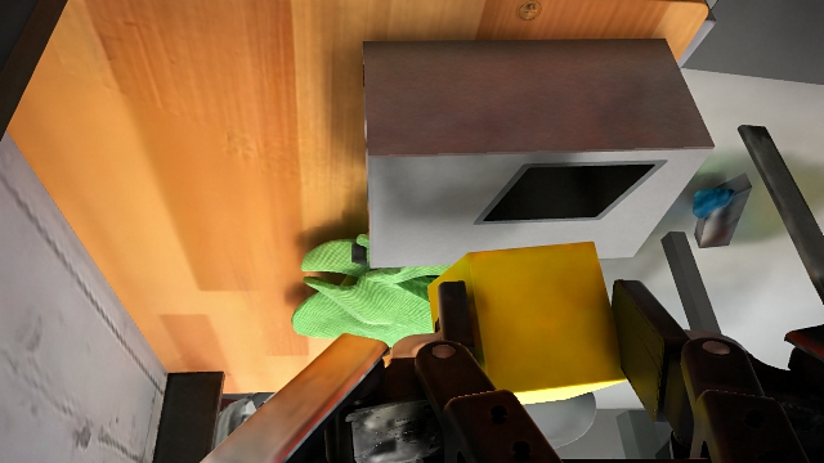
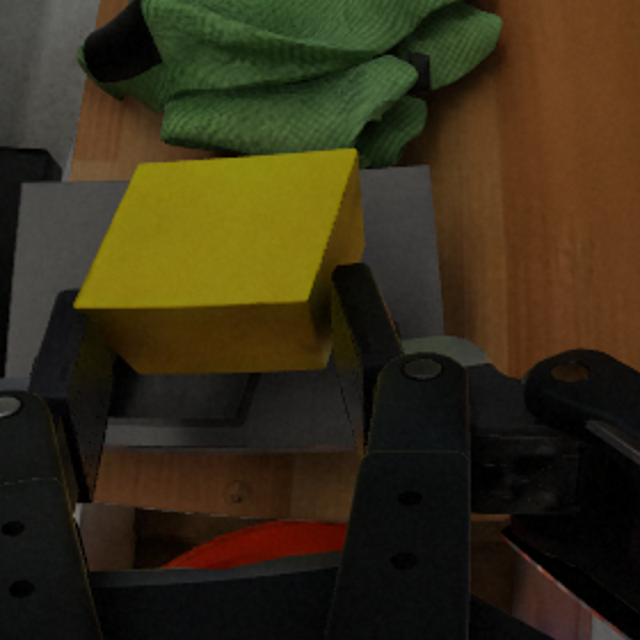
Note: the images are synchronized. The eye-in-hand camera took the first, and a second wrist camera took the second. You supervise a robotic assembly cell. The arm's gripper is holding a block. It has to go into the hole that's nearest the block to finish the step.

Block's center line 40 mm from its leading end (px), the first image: (532, 394)
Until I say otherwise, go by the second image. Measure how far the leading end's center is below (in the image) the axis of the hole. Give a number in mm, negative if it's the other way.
-6.9
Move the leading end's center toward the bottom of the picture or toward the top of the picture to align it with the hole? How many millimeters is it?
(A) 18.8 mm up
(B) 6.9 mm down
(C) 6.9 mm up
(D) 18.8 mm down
B
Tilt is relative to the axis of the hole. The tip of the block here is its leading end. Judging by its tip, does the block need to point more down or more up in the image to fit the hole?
up
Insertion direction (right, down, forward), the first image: [-0.08, -0.84, 0.53]
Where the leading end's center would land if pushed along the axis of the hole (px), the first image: (495, 208)
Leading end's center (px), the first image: (506, 264)
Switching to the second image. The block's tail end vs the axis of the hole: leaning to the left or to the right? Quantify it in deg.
Left, 3.2°
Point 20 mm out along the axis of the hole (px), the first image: (578, 246)
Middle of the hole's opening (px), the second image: (169, 357)
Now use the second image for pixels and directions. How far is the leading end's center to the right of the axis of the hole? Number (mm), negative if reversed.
21.6
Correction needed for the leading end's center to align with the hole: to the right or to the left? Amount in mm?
Left, 21.6 mm
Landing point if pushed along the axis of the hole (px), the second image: (261, 328)
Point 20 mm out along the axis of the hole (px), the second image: (150, 344)
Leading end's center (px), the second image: (252, 310)
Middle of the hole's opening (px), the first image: (564, 194)
